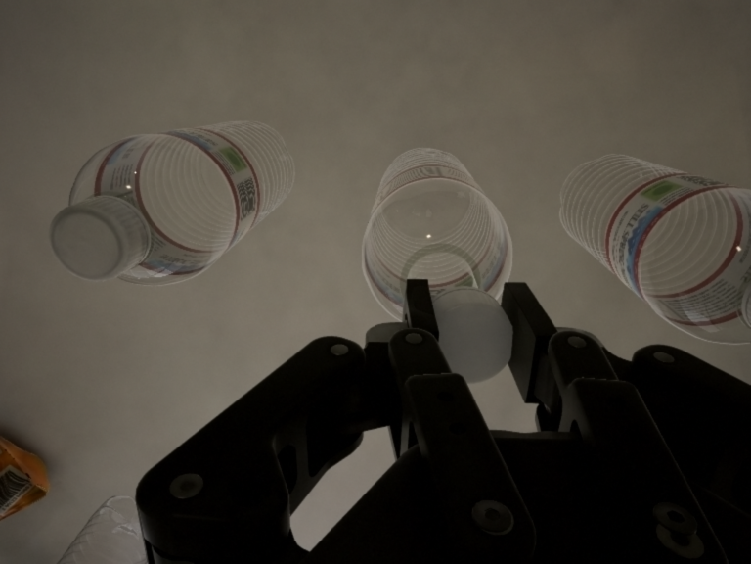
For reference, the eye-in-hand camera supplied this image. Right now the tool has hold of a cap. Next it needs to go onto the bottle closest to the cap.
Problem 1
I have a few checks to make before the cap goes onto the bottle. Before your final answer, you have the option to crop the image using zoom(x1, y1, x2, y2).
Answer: zoom(350, 210, 530, 390)
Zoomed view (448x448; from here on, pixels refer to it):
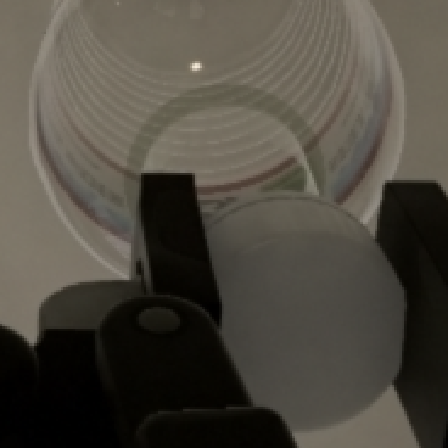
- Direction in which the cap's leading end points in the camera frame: [0.00, -0.29, 0.96]
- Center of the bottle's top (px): (224, 184)

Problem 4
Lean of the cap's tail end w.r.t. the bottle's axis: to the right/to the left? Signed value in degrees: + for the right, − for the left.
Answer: 4

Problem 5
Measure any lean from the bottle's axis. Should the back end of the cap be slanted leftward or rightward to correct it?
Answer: It should be slanted leftward.
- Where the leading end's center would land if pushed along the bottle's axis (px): (264, 231)
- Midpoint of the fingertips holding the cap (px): (279, 240)
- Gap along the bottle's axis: 20.5 mm

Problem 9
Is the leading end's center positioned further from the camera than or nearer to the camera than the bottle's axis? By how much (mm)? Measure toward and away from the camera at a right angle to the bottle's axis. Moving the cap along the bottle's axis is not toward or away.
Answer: Further, 8.6 mm

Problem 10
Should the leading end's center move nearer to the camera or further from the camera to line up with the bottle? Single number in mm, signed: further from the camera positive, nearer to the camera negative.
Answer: -8.6
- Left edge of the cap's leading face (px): (174, 314)

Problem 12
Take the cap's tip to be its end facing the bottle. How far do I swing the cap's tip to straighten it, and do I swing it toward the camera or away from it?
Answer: 3°, toward the camera
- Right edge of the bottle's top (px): (326, 163)
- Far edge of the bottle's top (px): (244, 275)
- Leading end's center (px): (279, 291)
